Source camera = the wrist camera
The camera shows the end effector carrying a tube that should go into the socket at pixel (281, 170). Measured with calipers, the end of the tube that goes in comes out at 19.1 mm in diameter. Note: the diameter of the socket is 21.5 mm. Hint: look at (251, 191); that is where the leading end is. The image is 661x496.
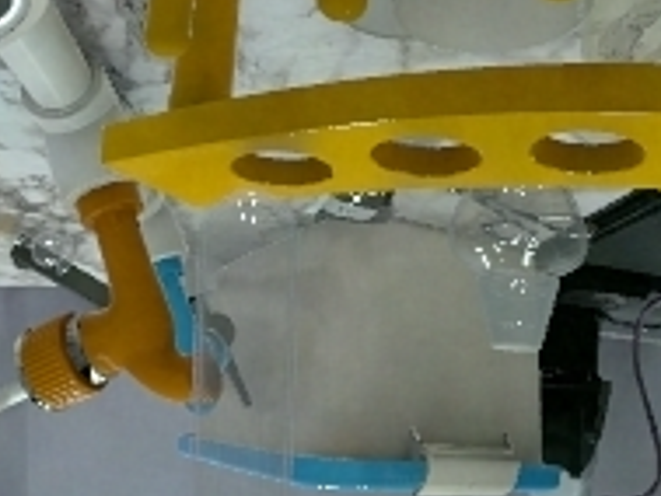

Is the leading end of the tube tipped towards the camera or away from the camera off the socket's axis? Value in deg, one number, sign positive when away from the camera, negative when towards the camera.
-1
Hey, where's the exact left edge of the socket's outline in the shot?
(229, 167)
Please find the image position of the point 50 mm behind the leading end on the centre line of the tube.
(241, 446)
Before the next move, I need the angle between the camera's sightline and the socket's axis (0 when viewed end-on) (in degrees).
71 deg
